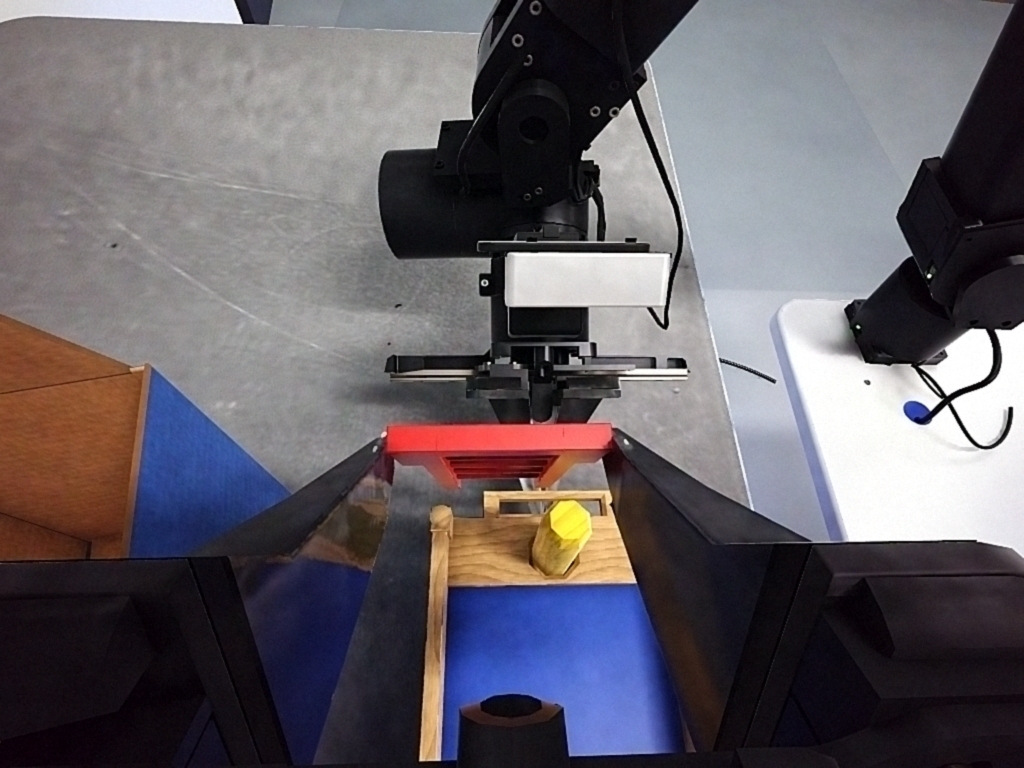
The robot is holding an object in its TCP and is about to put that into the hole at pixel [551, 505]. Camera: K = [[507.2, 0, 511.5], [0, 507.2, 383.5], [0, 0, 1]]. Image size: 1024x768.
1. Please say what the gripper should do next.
Swing the object's back end 2.5 deg to the left and 12.5 deg away from the viewer, pivoting on its leading end. Shift the object 25.8 mm to the right and 2.8 mm toward the viewer. Then push it straight in.
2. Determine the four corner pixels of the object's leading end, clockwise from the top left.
(448, 476), (546, 475), (546, 486), (447, 487)
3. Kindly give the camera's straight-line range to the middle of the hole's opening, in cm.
24.0 cm
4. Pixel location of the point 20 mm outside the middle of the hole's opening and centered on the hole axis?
(555, 491)
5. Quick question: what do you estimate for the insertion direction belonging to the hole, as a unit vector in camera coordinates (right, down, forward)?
[-0.03, 0.50, 0.87]
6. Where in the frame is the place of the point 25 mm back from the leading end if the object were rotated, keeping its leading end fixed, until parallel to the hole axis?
(497, 460)
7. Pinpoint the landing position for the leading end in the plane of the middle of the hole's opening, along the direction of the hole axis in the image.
(497, 489)
